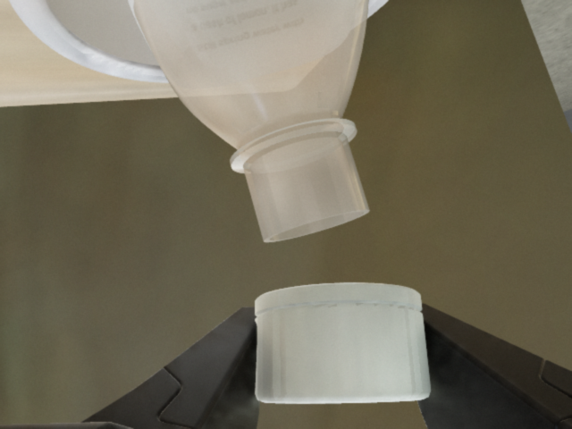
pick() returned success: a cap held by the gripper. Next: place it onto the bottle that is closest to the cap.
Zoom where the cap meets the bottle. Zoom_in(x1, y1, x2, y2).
zoom_in(190, 109, 510, 429)
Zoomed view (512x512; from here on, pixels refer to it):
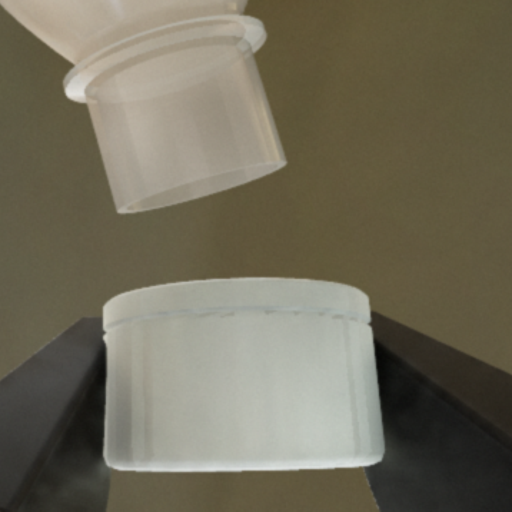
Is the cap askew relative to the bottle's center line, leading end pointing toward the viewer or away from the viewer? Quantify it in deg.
12° away
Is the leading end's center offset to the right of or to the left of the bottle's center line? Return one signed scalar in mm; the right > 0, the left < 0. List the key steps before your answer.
Leading end at [233, 302], bottle at [201, 188]
Gap along the axis ≈ 16.0 mm
Pushed straight on, it lands at [198, 179]
Its miss has a component of 1.3 px to the left
Scale that way ≈ 7.46 px/mm
Offset = 1.3 / 7.46 = 0.2 mm
Answer: -0.2
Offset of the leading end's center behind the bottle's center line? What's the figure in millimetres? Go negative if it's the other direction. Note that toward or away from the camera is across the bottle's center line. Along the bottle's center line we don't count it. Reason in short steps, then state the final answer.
Leading end at [233, 302], bottle at [201, 188]
Gap along the axis ≈ 16.0 mm
Pushed straight on, it lands at [198, 179]
Its miss has a component of 9.4 px toward the viewer
Scale that way ≈ 0.85 px/mm
Offset = 9.4 / 0.85 = 11.1 mm
Answer: -11.1
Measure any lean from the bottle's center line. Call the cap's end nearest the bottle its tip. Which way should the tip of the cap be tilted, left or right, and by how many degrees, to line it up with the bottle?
Left, 13 degrees
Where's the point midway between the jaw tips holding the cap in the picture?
[213, 351]
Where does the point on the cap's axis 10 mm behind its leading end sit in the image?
[238, 386]
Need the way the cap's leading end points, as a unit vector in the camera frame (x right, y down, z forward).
[-0.02, -0.94, 0.33]
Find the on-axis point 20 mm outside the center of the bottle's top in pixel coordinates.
[242, 327]
